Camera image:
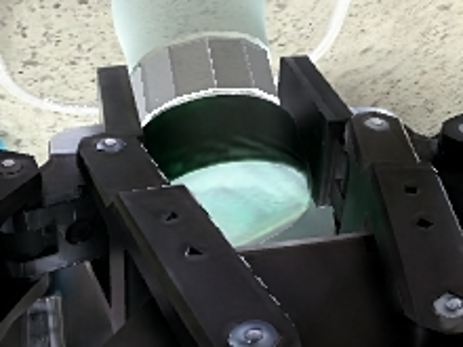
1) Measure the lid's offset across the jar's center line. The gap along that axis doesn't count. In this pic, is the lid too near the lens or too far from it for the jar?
Too near
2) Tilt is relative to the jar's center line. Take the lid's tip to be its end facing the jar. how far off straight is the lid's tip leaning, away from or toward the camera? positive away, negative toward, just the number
+12°
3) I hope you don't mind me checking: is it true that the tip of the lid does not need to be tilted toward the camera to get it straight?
No
